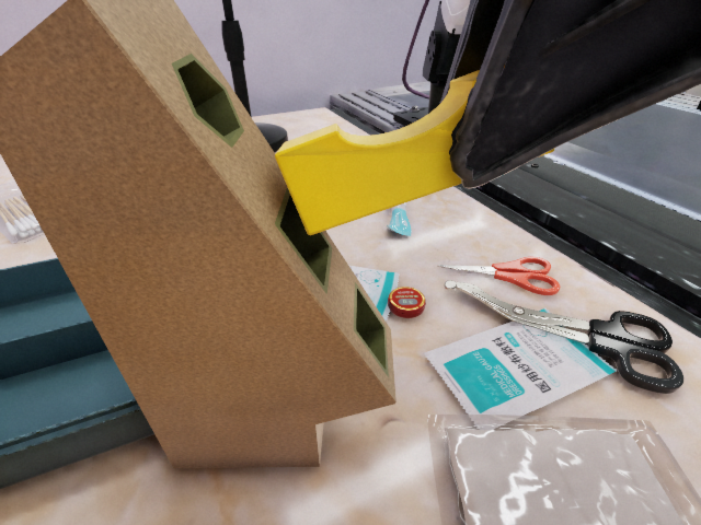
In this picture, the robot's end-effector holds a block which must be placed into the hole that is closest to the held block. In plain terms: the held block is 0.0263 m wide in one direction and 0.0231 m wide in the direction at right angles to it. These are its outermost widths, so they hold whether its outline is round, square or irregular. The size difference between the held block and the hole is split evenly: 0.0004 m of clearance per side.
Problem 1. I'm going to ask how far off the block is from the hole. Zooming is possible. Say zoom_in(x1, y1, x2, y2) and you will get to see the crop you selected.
zoom_in(140, 10, 490, 360)
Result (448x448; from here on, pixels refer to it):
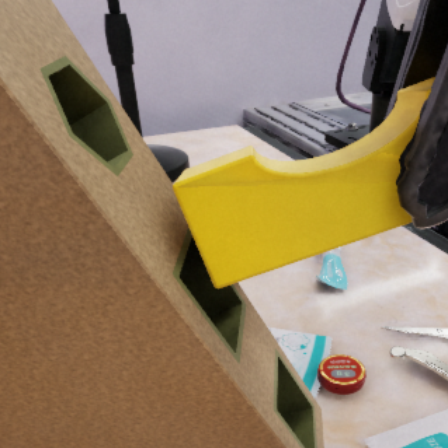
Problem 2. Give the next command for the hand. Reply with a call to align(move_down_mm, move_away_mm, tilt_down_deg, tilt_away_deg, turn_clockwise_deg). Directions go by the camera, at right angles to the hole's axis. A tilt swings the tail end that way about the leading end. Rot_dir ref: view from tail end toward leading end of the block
align(16.5, 6.4, -5, -11, -10)
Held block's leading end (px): (198, 228)
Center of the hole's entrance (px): (214, 291)
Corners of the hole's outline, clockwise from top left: (194, 230), (242, 302), (235, 354), (178, 276)
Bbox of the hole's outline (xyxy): [178, 230, 242, 354]
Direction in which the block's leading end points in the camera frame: [-0.94, 0.32, 0.10]
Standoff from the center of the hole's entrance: 5.9 mm
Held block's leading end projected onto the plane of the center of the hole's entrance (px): (178, 237)
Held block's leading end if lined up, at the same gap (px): (233, 283)
